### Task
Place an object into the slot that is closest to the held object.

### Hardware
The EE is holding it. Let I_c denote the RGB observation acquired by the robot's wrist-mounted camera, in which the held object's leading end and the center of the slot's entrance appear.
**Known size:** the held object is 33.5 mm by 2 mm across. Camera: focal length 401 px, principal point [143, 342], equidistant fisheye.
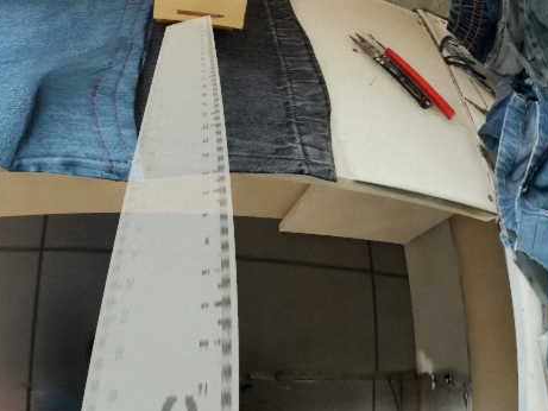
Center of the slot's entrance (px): [200, 14]
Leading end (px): [188, 21]
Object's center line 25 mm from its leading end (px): [188, 29]
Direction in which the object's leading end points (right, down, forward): [0.10, -0.86, 0.51]
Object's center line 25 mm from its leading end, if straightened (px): [189, 26]
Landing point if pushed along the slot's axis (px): [188, 20]
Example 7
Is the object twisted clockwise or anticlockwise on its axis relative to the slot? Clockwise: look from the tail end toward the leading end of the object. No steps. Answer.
Anticlockwise
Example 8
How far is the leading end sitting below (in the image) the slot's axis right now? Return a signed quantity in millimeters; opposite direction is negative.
6
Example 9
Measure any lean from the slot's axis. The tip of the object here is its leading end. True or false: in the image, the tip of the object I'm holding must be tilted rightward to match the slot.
False
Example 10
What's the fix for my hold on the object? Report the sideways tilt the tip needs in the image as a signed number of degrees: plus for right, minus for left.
-1.8°
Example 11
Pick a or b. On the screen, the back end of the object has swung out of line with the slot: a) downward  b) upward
a
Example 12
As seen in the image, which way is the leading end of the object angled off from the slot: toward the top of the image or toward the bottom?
top
